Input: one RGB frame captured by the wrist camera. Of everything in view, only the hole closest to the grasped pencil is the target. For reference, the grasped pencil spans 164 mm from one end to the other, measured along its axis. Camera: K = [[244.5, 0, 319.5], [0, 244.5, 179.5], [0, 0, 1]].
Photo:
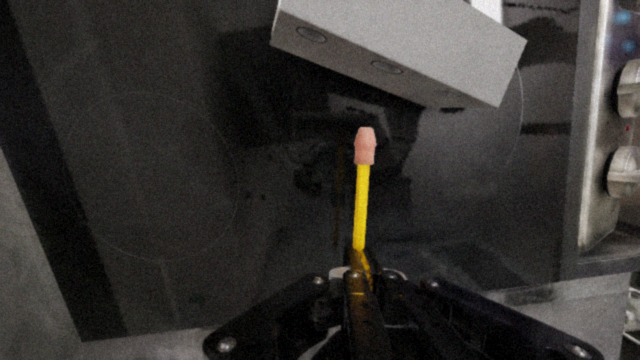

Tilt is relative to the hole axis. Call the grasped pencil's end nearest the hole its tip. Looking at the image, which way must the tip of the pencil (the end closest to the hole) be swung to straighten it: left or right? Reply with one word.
right
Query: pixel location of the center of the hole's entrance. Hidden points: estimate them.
(386, 67)
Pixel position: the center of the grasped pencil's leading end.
(366, 127)
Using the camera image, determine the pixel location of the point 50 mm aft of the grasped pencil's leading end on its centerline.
(361, 207)
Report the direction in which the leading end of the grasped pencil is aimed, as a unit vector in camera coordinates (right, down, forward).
[0.04, -0.99, -0.16]
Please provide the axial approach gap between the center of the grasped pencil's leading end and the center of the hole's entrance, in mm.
35.3 mm
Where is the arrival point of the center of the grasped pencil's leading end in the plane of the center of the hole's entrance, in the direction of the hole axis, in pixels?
(385, 67)
